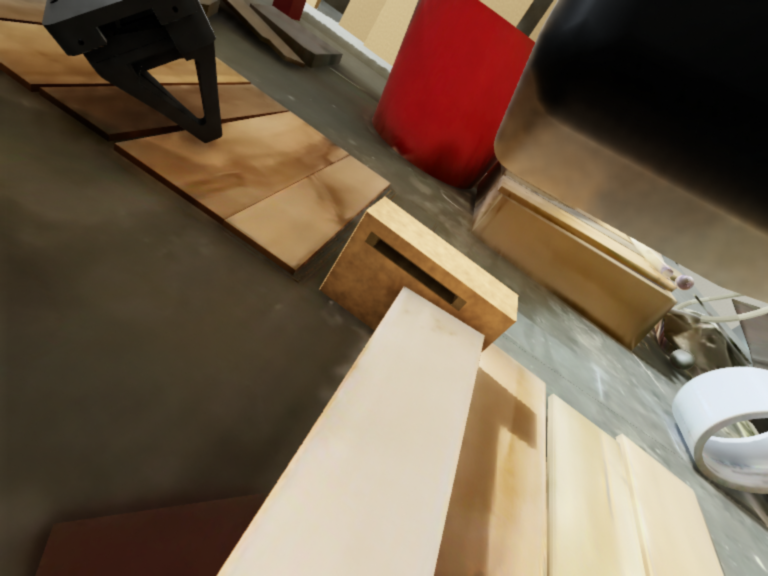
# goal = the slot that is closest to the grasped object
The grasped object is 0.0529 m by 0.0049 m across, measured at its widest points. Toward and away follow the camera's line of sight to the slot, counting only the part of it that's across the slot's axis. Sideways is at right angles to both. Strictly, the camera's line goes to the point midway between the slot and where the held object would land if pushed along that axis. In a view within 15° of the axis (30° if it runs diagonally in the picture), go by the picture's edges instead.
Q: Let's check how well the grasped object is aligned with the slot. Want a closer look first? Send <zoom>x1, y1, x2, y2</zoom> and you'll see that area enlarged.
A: <zoom>120, 116, 580, 576</zoom>
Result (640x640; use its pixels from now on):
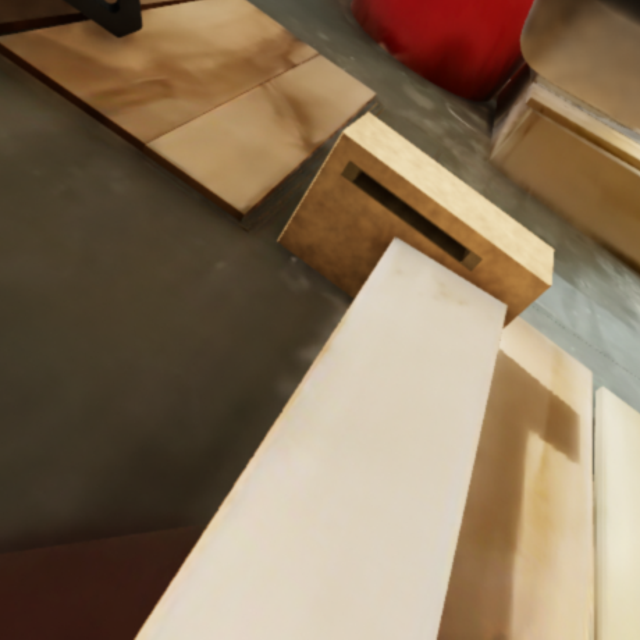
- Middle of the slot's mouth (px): [411, 216]
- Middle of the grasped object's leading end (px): [448, 274]
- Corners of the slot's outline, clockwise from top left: [360, 169], [470, 251], [461, 262], [352, 181]
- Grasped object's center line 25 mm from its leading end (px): [434, 307]
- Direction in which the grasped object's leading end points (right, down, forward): [0.33, -0.43, 0.84]
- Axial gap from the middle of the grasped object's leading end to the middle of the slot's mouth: 1.7 mm
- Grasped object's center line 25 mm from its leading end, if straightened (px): [434, 308]
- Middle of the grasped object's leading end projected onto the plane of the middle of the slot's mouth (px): [449, 272]
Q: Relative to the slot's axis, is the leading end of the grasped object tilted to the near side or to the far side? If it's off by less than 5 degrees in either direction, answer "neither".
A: neither
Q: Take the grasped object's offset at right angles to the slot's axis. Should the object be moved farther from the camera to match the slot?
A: No
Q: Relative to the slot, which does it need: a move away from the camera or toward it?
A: toward
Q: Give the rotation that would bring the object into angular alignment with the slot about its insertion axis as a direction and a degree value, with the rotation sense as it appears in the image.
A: clockwise 7 deg
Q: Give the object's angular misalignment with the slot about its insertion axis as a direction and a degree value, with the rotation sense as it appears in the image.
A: anticlockwise 7 deg
